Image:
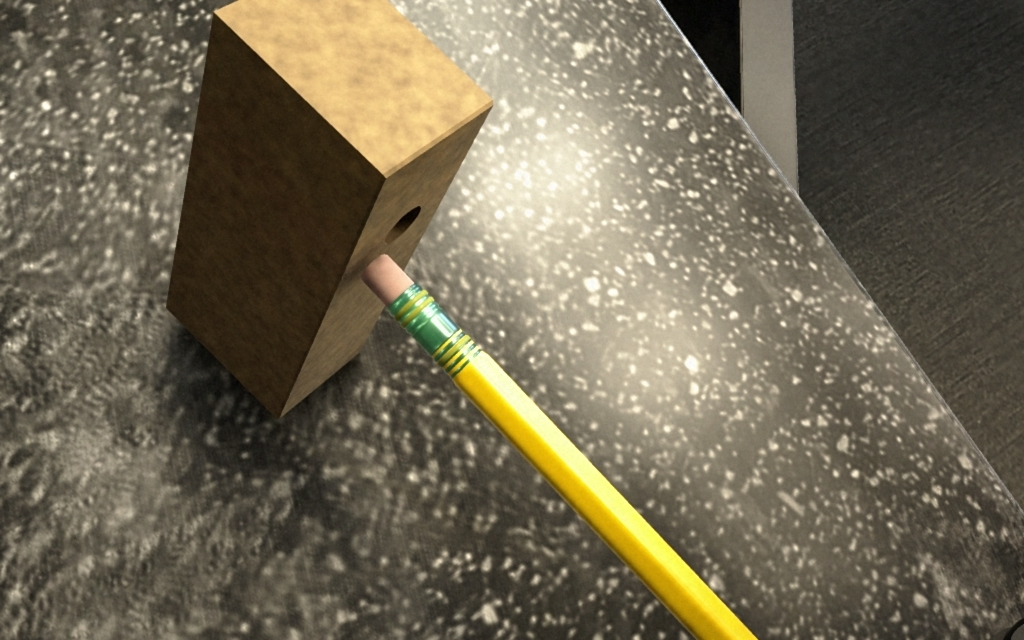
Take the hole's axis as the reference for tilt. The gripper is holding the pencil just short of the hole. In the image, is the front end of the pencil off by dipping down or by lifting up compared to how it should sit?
up
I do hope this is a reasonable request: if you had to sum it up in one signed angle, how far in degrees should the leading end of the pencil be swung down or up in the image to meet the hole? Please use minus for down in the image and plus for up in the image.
-2°
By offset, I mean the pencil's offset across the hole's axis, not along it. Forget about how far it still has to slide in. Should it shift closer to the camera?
No
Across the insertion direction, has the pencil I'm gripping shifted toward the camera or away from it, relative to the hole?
It has shifted toward the camera.
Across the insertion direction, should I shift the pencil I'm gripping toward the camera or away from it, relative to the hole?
I should shift it away from the camera.
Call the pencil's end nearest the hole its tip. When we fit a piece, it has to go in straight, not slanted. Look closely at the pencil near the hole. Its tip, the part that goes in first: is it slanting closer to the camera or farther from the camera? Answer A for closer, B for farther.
A
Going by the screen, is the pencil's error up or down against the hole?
The error is down on the screen.
